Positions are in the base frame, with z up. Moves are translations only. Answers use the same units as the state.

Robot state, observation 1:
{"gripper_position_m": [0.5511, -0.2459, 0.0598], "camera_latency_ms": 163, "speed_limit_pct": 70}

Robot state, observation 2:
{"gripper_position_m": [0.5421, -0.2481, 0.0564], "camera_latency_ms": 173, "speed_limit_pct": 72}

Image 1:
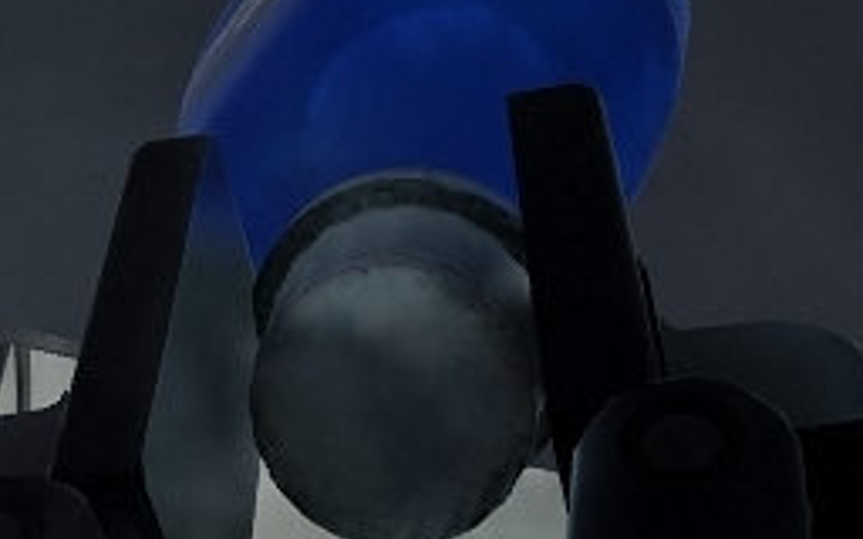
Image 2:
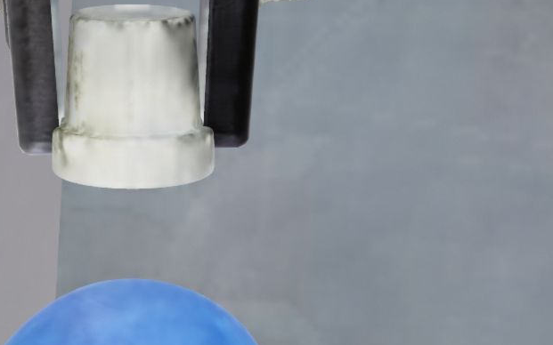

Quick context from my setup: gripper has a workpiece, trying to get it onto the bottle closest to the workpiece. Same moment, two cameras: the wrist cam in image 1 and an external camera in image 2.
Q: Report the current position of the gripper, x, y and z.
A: [0.5421, -0.2481, 0.0564]
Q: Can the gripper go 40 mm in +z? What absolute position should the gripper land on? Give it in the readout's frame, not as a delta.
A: [0.5421, -0.2481, 0.0964]
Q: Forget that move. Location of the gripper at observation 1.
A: [0.5511, -0.2459, 0.0598]
